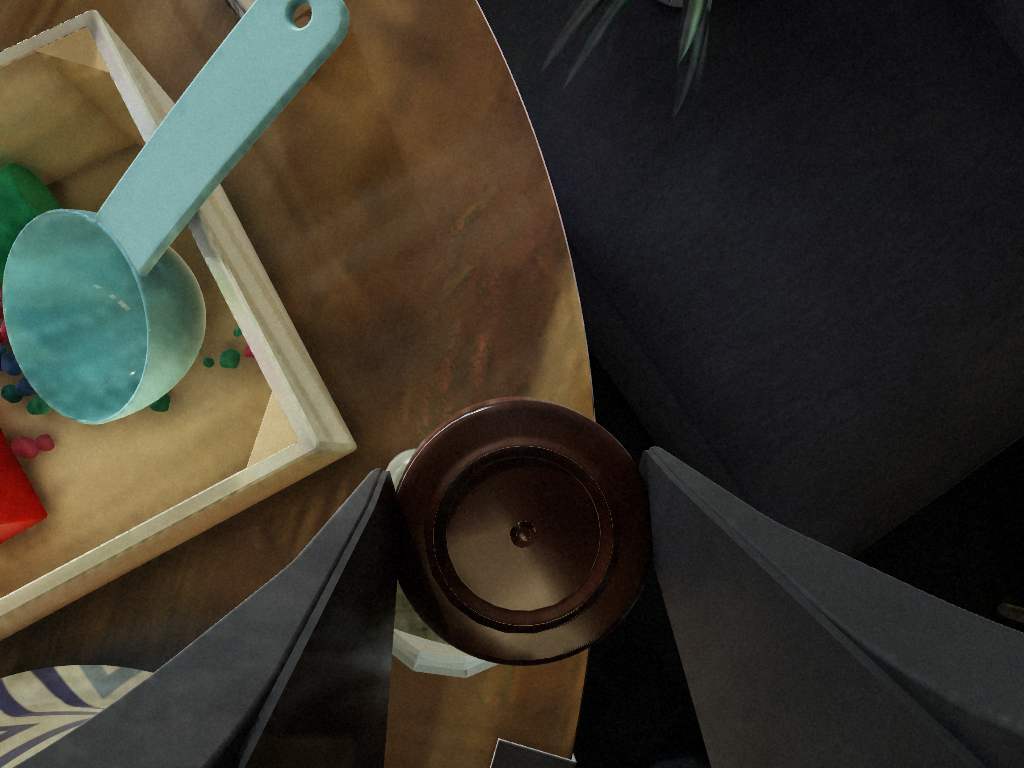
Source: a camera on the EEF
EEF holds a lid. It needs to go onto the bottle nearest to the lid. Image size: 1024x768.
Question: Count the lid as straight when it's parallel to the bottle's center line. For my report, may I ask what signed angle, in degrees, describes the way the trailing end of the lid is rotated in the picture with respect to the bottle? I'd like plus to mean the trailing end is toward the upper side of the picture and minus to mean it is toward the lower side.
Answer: -7°
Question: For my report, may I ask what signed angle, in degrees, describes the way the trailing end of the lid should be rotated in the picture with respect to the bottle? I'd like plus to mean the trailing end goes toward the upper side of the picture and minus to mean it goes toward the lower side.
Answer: +7°
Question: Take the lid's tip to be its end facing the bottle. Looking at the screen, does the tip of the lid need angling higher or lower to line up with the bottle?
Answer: Lower
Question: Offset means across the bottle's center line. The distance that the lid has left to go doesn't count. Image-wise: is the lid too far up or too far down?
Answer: Too far up
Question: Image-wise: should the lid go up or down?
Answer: Down
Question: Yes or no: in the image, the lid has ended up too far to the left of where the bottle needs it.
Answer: No
